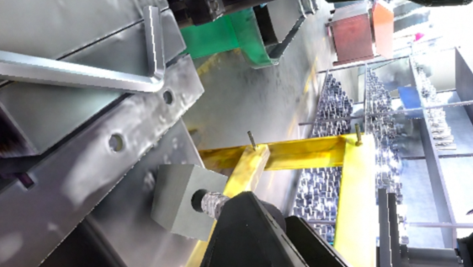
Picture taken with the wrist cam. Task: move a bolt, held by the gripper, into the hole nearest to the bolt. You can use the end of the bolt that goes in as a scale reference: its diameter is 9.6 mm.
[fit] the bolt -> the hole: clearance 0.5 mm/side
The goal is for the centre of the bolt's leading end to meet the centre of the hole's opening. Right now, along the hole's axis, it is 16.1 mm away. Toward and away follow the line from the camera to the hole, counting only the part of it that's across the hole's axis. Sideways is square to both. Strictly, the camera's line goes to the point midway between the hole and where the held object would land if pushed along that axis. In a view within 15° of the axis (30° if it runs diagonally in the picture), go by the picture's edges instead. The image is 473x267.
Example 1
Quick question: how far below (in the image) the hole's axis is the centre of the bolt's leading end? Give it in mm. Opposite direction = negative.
-0.3

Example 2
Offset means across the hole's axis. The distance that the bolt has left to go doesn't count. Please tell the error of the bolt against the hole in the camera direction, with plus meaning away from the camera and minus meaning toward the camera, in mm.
-2.0 mm

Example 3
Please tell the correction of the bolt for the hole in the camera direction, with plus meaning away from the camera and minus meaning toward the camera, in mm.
+2.0 mm

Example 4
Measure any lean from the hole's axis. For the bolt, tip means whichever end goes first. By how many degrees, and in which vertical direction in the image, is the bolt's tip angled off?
4° up

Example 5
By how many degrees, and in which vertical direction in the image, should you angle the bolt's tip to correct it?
4° down

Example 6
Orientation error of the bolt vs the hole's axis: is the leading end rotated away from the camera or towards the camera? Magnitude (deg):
2° away

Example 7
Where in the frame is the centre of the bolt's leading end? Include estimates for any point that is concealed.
[211, 202]

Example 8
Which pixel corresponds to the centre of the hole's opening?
[202, 200]

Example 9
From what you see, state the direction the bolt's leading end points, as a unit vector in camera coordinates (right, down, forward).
[-0.41, 0.04, 0.91]
